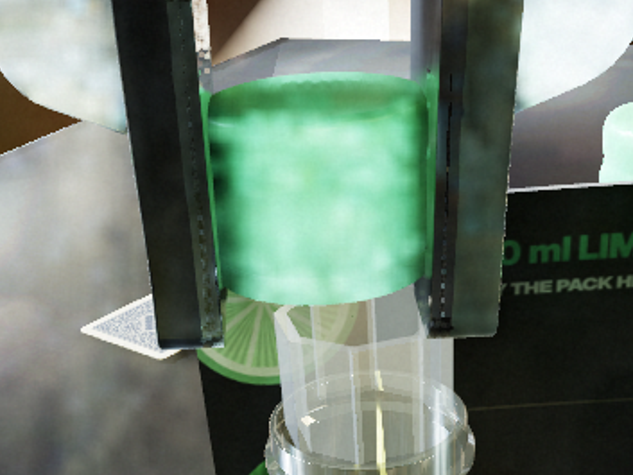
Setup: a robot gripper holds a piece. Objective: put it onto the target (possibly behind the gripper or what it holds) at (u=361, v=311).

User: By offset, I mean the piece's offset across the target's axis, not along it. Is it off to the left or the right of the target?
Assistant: left
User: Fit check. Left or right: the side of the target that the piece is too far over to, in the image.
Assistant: Left
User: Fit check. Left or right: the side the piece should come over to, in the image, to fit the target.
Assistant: Right
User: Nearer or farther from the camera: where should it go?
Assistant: nearer
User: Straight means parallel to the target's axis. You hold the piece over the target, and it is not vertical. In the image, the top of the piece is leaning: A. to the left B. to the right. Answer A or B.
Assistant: B
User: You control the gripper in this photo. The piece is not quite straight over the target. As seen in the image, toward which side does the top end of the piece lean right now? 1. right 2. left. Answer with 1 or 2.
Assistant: 1
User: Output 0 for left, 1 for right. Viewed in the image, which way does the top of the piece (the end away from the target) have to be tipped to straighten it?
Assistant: 0
